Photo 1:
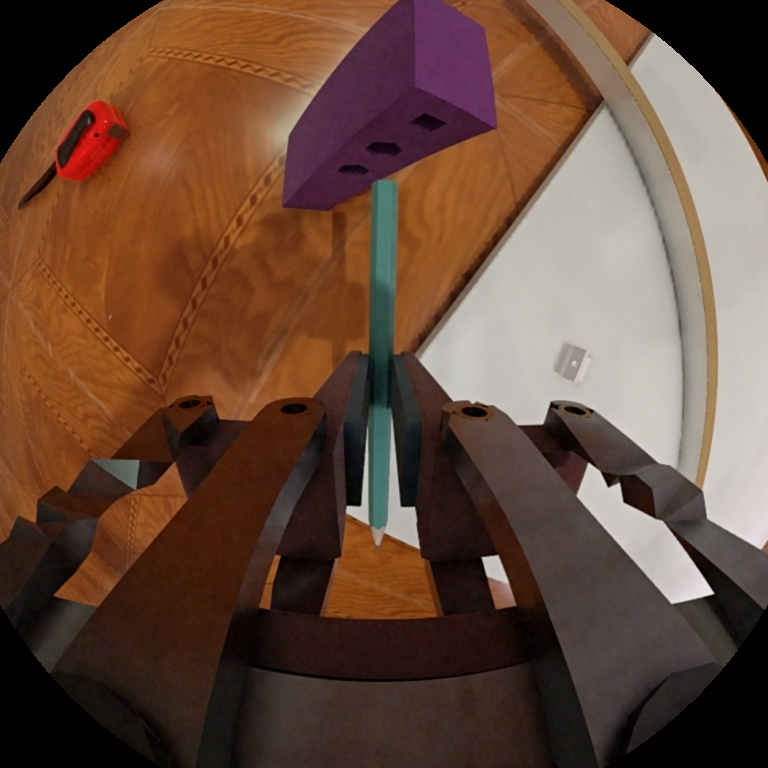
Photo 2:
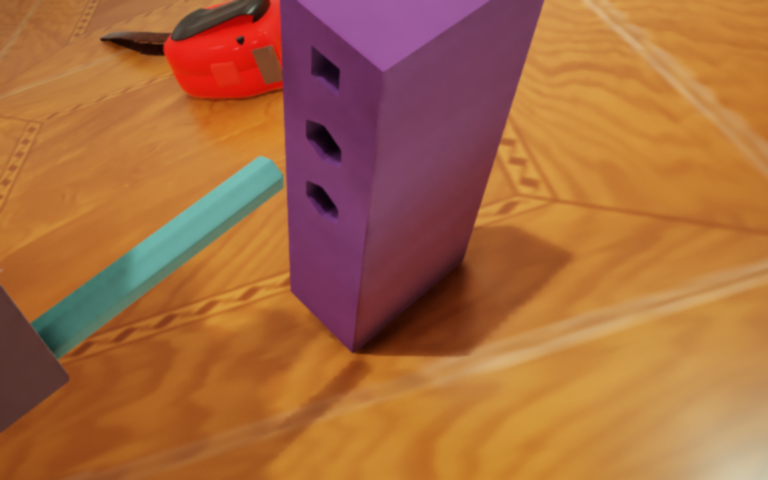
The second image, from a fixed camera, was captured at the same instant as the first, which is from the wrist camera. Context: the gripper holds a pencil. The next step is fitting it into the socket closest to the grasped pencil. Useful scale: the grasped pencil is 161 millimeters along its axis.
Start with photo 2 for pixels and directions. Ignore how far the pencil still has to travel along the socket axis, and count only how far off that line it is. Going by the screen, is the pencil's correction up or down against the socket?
The correction is down on the screen.

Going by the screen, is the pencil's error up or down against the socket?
The error is up on the screen.

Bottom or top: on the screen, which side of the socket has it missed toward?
top

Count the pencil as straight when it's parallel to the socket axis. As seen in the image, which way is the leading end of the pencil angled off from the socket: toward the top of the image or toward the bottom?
top

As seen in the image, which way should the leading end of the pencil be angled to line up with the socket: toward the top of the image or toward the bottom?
bottom

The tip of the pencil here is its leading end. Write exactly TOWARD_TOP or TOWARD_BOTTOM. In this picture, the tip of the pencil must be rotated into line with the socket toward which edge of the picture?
TOWARD_BOTTOM

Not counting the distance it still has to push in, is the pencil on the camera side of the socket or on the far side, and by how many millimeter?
On the camera side, 1.8 mm.
